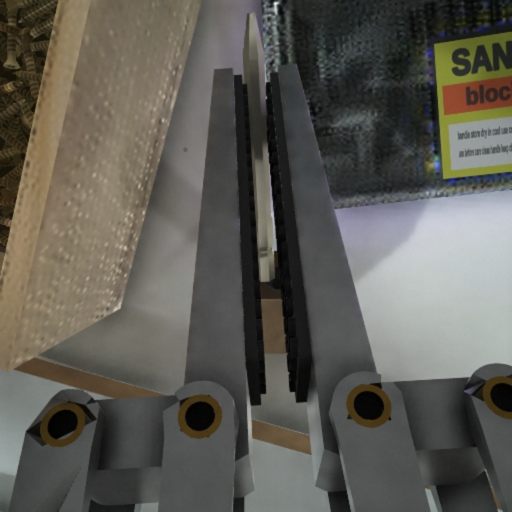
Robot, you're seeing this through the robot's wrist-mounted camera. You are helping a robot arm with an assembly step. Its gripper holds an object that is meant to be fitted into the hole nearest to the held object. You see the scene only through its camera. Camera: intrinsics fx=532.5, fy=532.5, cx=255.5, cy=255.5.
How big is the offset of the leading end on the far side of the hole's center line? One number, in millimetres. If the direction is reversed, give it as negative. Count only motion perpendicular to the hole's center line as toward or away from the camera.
-1
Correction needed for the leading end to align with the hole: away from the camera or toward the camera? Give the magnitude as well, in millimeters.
1 mm away
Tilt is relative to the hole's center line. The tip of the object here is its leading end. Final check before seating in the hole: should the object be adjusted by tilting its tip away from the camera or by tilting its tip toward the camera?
It should be adjusted by tilting its tip 14° away from the camera.
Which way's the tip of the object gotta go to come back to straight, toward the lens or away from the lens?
Away
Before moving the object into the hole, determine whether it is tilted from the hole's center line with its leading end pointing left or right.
Right
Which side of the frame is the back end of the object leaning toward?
Left
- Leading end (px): (265, 276)
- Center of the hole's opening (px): (280, 277)
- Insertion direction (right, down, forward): [-0.03, 0.71, 0.70]
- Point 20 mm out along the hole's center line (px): (285, 228)
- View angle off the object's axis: 57°
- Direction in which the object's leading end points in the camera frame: [0.05, 0.86, 0.51]
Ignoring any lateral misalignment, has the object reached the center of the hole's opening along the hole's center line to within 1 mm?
Yes
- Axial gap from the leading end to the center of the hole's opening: 1 mm
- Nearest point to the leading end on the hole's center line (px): (281, 276)
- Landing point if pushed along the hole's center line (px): (264, 278)
